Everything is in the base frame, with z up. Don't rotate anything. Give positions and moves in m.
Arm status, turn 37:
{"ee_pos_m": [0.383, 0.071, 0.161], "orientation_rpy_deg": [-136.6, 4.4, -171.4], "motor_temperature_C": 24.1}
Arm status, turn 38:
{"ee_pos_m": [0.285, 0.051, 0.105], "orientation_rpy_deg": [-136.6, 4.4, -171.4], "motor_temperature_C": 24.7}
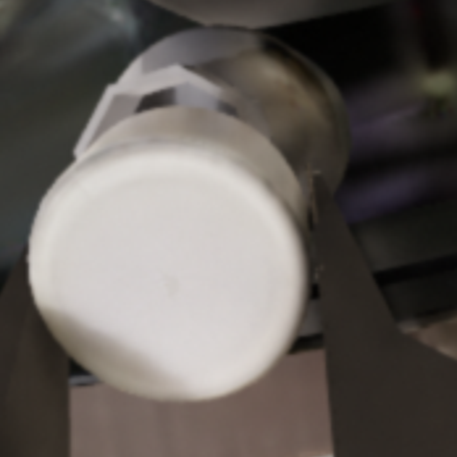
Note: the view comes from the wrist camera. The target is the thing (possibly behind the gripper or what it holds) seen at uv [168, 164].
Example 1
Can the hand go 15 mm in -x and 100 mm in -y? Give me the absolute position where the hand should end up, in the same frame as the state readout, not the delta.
[0.270, -0.049, 0.105]
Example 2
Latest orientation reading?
[-136.6, 4.4, -171.4]
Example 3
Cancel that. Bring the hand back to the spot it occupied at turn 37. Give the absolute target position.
[0.383, 0.071, 0.161]
